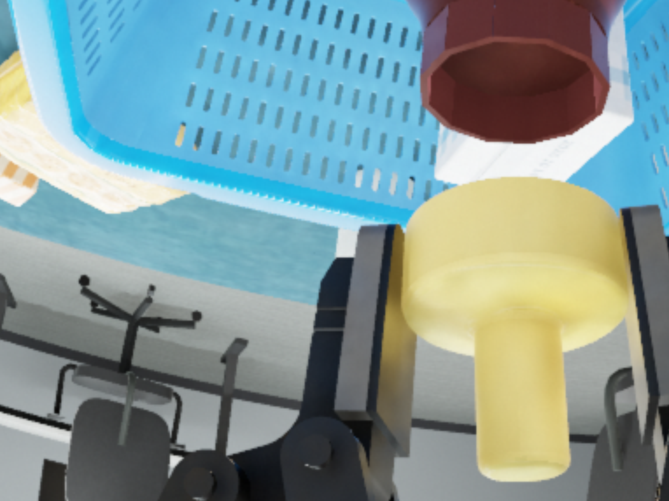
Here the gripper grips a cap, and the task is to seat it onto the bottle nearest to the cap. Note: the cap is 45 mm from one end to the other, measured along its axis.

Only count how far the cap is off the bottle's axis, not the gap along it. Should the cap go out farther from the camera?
No
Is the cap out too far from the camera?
Yes
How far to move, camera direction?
18.0 mm toward the camera.
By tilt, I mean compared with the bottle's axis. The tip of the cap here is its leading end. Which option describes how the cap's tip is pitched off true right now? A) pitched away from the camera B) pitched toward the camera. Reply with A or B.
A
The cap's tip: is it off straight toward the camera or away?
Away, by 8°.
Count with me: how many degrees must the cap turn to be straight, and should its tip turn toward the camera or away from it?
8 degrees, toward the camera.
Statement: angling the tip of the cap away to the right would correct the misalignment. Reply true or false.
true
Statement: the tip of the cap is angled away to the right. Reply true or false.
false
